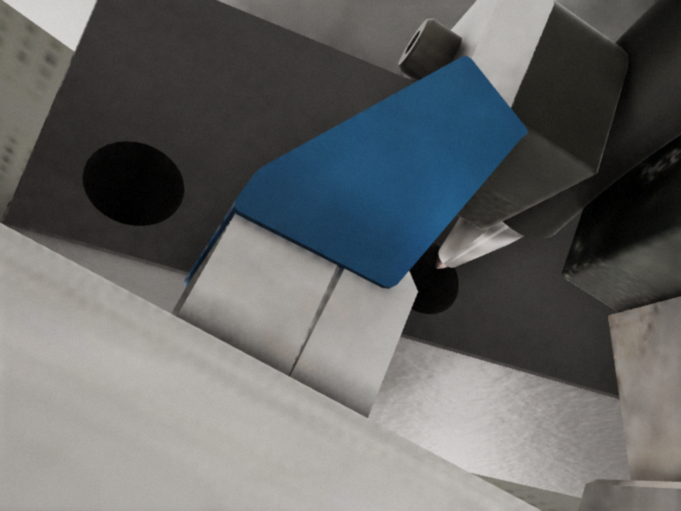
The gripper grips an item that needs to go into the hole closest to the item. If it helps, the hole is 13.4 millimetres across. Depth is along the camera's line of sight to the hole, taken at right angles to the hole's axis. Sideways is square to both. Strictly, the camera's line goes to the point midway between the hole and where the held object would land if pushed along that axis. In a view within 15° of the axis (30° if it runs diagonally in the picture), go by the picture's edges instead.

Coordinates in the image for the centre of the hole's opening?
[421, 273]

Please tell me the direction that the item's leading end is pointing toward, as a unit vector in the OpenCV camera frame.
[-0.44, 0.47, 0.77]

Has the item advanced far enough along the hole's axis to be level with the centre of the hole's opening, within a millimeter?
no

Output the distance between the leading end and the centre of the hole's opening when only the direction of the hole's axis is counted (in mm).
7.2 mm

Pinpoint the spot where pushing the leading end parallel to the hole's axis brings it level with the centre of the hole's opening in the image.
[413, 286]

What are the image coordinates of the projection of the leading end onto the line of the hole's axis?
[445, 253]

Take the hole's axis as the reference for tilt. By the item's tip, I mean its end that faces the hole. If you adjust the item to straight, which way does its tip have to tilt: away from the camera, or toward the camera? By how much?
Away from the camera, 3.3 degrees

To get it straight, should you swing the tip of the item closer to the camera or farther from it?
farther

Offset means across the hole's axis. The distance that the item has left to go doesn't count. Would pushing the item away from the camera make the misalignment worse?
No

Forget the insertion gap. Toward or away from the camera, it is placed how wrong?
Too much toward the camera
